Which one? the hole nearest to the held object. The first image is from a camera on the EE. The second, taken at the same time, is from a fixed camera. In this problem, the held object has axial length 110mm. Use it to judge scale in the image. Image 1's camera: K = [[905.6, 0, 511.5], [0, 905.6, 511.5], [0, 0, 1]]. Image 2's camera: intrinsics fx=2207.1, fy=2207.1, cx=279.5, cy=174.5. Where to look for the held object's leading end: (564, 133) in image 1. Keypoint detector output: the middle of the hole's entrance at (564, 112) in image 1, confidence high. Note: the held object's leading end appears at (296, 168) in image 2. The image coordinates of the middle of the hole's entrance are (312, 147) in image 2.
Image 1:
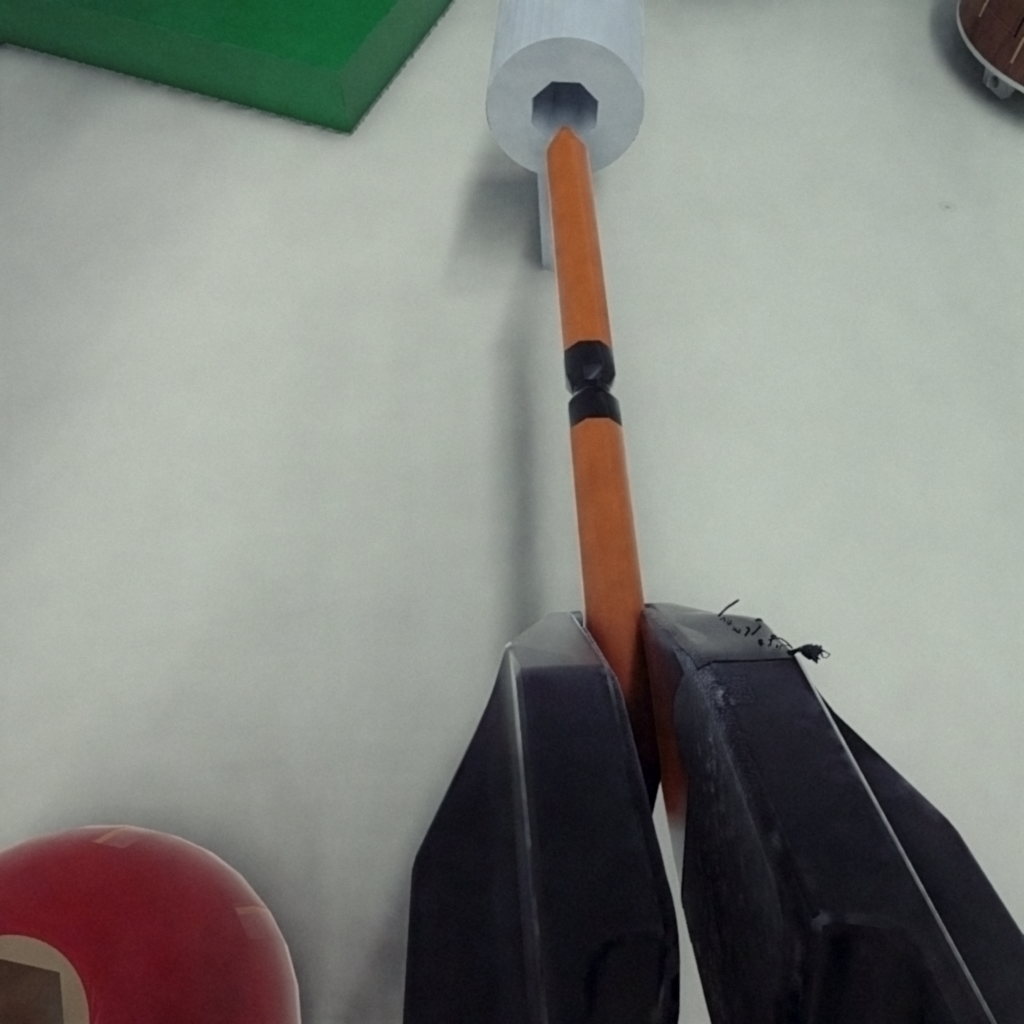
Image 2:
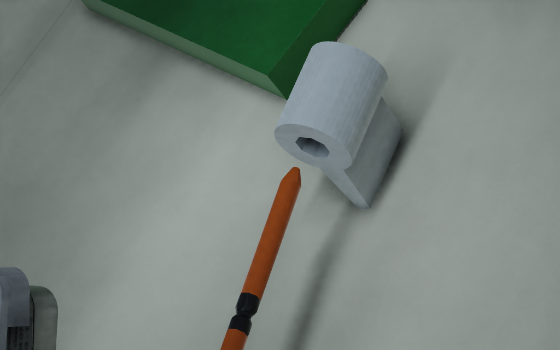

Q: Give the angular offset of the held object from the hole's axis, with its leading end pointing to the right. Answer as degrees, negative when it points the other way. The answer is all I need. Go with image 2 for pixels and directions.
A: -4

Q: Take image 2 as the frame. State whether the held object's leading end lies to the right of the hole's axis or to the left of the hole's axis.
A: Left

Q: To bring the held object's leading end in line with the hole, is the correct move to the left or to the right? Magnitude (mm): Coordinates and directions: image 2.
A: Right, 2.1 mm

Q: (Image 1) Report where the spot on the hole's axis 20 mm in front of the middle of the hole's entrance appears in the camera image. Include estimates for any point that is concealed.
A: (559, 190)

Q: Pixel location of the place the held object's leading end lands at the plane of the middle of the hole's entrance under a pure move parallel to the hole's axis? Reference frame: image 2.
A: (308, 141)

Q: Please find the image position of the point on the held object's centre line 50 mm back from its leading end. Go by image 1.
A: (588, 365)

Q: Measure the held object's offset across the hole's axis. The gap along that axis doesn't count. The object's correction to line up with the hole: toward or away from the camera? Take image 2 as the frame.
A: Away

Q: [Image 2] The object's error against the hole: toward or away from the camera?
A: Toward

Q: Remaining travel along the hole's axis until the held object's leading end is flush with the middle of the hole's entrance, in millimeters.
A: 10.7 mm

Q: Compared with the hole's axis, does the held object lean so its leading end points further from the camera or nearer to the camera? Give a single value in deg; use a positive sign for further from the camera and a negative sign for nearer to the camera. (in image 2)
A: +5

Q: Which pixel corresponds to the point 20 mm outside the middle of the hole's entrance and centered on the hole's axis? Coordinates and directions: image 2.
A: (289, 199)

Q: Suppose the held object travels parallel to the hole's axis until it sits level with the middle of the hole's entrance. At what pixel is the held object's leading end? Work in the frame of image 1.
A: (567, 93)

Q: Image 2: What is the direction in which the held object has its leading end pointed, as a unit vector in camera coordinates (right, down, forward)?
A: [0.30, -0.82, 0.48]

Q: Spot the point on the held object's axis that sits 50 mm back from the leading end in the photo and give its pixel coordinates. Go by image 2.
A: (248, 302)
